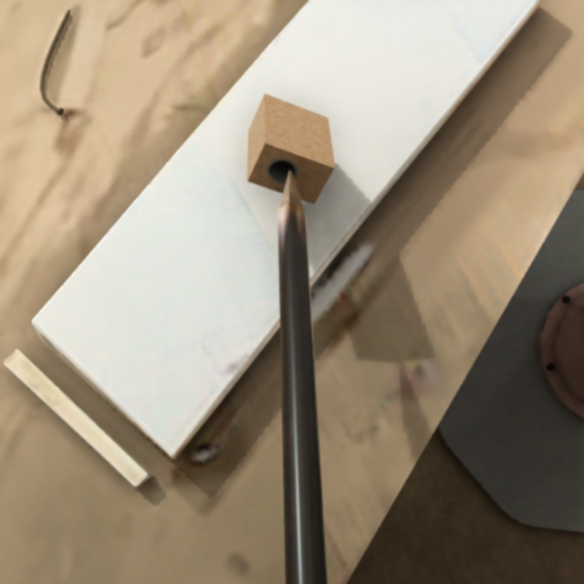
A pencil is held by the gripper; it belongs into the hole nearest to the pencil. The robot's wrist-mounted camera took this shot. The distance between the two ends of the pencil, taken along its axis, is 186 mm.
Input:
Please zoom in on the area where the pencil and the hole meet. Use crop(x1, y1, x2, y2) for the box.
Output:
crop(240, 140, 350, 250)
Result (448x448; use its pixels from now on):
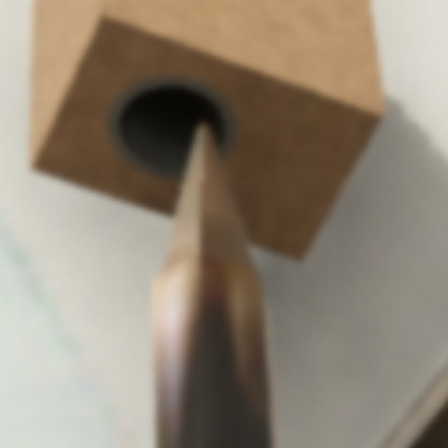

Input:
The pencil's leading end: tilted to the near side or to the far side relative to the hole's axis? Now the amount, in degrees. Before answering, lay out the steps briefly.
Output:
If it were straight, the pencil would be seen about 33° from end-on
It's seen about 44° from end-on
Its back end leans 44 - 33 = 11° to the far side, so its leading end points to the near side
Final answer: Near side, 11°

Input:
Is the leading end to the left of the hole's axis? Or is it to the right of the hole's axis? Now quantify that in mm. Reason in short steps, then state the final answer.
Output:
Leading end at [204, 128], hole at [171, 128]
Gap along the axis ≈ 0.3 mm
Pushed straight in, it lands at [204, 125]
Its miss has a component of 32.6 px right
Scale that way ≈ 14.84 px/mm
Offset = 32.6 / 14.84 = 2.2 mm
Final answer: Right, 2.2 mm

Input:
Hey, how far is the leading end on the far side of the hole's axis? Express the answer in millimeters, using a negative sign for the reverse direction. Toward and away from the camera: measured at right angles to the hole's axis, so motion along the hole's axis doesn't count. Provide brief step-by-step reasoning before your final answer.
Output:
Leading end at [204, 128], hole at [171, 128]
Gap along the axis ≈ 0.3 mm
Pushed straight in, it lands at [204, 125]
Its miss has a component of 1.0 px to the near side
Scale that way ≈ 12.65 px/mm
Offset = 1.0 / 12.65 = 0.1 mm
Final answer: -0.1
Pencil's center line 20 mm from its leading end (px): [212, 351]
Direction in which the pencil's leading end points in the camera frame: [-0.03, -0.81, 0.59]
